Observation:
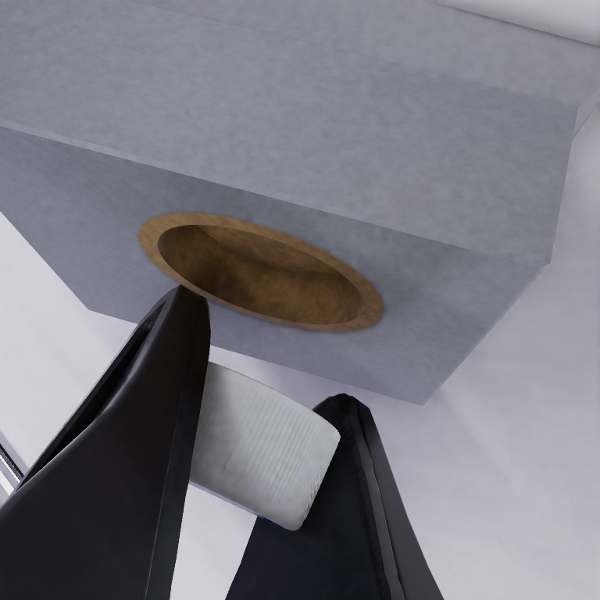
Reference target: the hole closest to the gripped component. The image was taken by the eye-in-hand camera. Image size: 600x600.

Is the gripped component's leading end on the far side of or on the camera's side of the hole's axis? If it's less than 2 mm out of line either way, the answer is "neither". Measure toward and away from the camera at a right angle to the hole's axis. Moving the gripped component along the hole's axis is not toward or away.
far side
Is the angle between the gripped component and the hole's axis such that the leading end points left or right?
right
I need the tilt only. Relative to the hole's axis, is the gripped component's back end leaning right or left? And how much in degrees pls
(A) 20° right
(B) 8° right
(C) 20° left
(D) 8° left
D
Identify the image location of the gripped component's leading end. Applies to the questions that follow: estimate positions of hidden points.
[254, 398]
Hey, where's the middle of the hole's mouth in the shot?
[260, 280]
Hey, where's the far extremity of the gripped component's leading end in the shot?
[248, 410]
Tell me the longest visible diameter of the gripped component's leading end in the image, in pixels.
190
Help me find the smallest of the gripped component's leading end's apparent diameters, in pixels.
32
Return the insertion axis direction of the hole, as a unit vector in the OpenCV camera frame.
[0.28, -0.90, 0.33]
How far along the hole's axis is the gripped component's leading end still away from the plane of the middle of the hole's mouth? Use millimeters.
16.3 mm
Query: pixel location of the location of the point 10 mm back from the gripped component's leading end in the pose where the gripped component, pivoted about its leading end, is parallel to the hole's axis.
[234, 459]
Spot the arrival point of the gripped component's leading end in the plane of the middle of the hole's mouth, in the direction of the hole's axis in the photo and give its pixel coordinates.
[283, 306]
